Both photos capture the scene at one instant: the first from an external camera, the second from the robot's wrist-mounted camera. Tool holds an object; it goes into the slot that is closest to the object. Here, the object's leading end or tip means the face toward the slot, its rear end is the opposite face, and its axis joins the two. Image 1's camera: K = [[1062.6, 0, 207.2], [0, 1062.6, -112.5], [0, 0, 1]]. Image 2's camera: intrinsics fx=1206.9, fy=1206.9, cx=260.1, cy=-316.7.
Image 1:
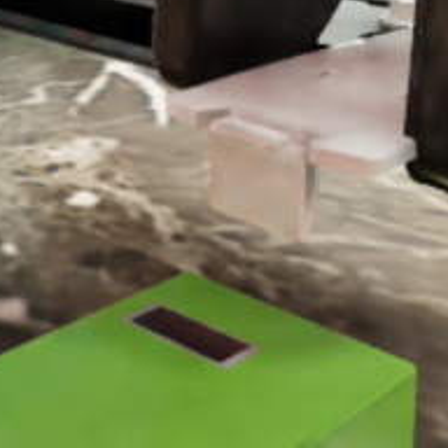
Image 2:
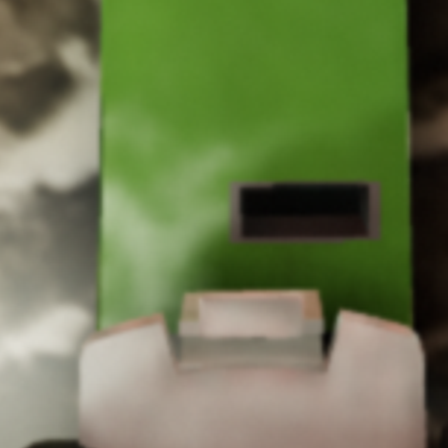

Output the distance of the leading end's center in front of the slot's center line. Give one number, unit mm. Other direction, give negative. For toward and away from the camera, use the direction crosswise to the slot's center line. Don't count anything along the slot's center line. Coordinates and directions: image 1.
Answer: 0
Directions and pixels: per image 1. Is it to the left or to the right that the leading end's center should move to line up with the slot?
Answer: left
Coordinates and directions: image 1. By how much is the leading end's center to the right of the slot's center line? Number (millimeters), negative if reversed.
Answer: 6
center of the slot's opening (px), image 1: [189, 333]
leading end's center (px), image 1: [258, 224]
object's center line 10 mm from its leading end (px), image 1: [263, 119]
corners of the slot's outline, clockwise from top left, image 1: [129, 320], [161, 305], [250, 346], [220, 363]
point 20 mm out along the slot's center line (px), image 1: [196, 125]
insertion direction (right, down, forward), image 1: [-0.04, 1.00, 0.07]
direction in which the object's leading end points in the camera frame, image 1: [-0.05, 0.99, 0.09]
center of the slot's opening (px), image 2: [305, 211]
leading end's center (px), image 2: [251, 299]
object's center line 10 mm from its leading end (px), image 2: [251, 351]
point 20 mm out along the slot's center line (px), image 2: [323, 295]
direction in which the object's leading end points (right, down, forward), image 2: [-0.01, 0.14, 0.99]
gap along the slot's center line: 11 mm
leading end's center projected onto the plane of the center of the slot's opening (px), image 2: [248, 253]
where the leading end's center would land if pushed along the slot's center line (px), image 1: [253, 338]
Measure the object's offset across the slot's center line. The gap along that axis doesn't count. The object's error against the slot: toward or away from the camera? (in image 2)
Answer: Away
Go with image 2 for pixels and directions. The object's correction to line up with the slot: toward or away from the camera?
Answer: Toward
